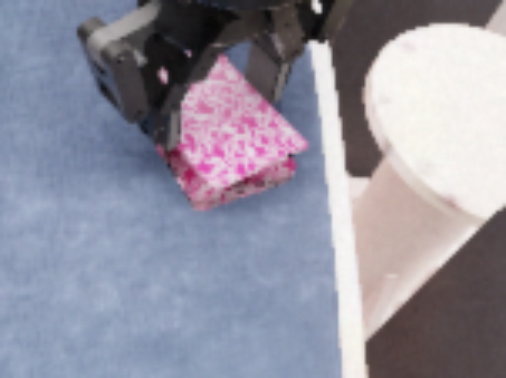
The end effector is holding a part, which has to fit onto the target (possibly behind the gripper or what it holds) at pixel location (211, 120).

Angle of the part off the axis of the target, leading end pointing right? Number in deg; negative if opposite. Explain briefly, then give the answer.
Leading end at (213, 115)
10 mm back along its center line: (214, 104)
If it were straight, that would be at (215, 105)
The difference has a component of 1.9 px left
At about 1.99 px/mm, that's 1.9 / 1.99 = 1.0 mm
Its tail end leans asin(1.0 / 10) = 6° that way, so its leading end points right
Answer: 6
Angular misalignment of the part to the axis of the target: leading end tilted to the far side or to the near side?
Near side
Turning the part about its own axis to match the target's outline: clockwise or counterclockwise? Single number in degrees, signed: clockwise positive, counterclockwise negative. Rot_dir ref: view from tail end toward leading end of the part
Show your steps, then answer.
Across its leading end, its midline runs from (166, 138) to (257, 94)
Matched to the target, that would run from (161, 131) to (263, 101)
So it's rolled about 10° counterclockwise
Answer: 10
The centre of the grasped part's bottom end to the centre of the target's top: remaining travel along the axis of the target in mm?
Can't tell exactly at this size: roughly 0 to 40 mm. A closer look would help.
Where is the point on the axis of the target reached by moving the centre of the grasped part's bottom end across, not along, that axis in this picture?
(213, 114)
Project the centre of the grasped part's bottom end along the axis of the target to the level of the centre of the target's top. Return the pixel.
(211, 121)
